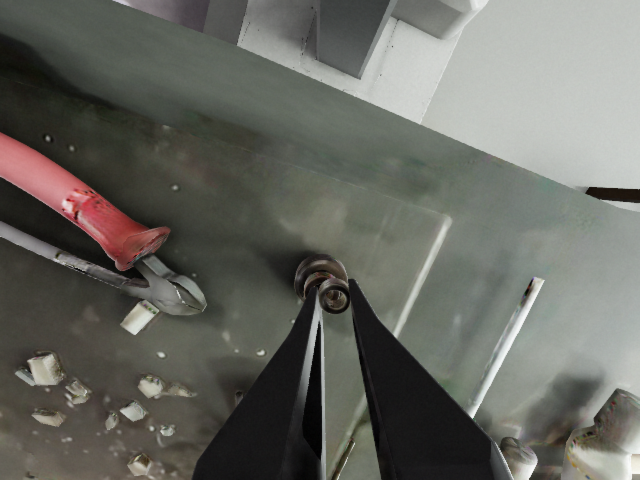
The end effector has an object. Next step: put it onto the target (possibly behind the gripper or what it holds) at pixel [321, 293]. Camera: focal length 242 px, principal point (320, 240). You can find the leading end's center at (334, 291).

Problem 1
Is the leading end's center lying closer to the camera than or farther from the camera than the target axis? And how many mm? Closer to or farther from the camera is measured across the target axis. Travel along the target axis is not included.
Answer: Closer, 2 mm
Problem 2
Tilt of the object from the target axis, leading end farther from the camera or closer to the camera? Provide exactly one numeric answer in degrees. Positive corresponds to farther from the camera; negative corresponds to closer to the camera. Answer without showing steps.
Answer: +1
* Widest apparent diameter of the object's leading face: 31 px
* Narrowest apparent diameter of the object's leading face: 28 px
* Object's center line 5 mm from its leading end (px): (334, 296)
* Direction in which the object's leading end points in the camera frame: [0.05, -0.26, 0.96]
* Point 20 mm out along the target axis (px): (323, 315)
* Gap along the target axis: 2 mm
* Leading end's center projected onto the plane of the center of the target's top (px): (334, 289)
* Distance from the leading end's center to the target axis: 7 mm
